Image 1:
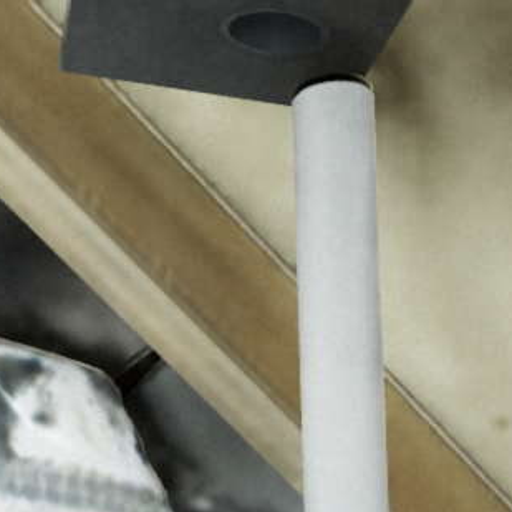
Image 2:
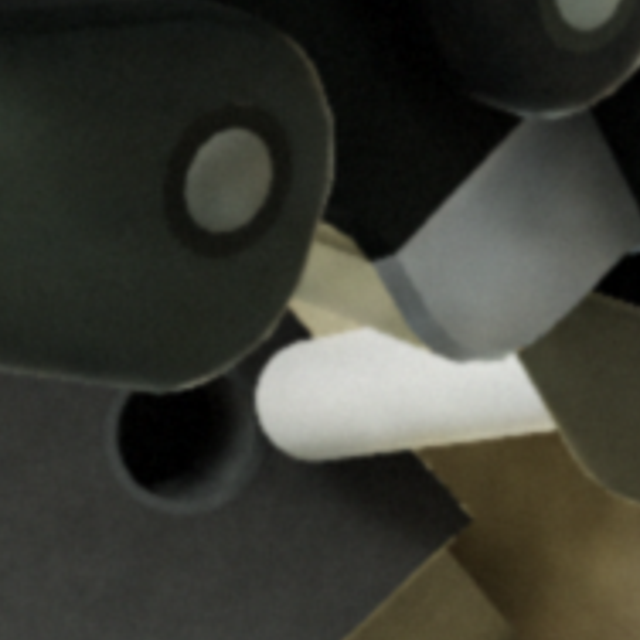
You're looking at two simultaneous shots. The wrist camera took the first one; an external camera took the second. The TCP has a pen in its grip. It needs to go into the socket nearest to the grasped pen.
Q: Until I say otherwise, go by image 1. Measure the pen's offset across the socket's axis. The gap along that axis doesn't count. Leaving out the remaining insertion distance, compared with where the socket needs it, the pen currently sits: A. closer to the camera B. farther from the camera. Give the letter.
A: B
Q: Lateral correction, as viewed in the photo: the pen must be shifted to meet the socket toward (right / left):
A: Left
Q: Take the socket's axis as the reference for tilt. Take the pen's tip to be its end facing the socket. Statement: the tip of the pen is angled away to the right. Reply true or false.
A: false
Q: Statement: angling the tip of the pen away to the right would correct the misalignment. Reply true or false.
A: true
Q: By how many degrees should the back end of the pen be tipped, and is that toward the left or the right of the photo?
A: 10°, toward the left.
